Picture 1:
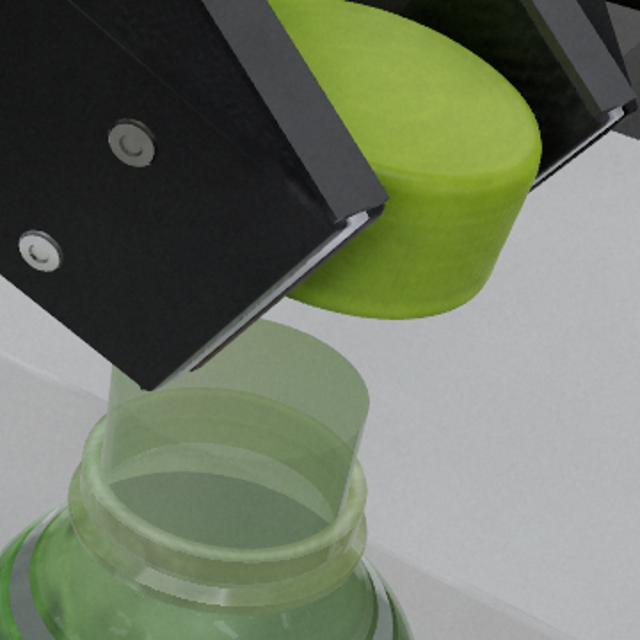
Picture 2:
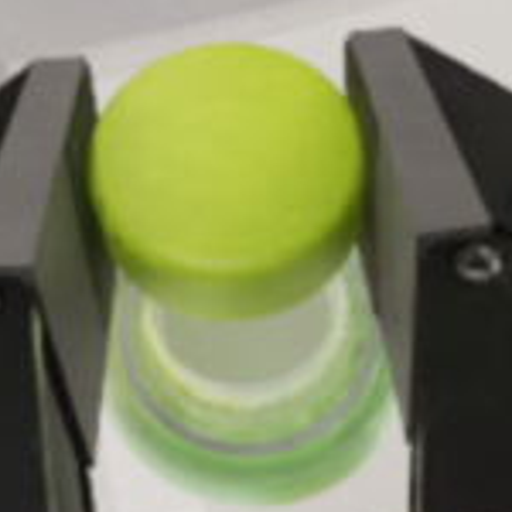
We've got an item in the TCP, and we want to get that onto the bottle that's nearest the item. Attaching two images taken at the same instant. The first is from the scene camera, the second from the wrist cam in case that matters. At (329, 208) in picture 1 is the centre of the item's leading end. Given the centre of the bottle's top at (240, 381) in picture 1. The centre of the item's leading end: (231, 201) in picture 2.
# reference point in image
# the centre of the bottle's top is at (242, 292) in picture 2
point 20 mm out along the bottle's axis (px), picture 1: (274, 194)
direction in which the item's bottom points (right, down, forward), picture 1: [-0.24, 0.66, 0.71]
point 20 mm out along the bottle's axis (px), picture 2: (235, 254)
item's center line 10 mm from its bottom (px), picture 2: (225, 157)
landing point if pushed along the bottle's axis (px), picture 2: (239, 250)
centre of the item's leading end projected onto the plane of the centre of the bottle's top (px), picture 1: (286, 410)
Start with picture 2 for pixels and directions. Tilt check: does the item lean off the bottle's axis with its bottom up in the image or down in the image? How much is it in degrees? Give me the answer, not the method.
down, 9.6°
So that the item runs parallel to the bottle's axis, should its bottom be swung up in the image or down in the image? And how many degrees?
up, 9.6°
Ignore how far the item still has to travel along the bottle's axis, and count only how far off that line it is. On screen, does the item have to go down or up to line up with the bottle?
Down
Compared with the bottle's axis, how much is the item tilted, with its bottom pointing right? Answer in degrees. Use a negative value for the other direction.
1.0
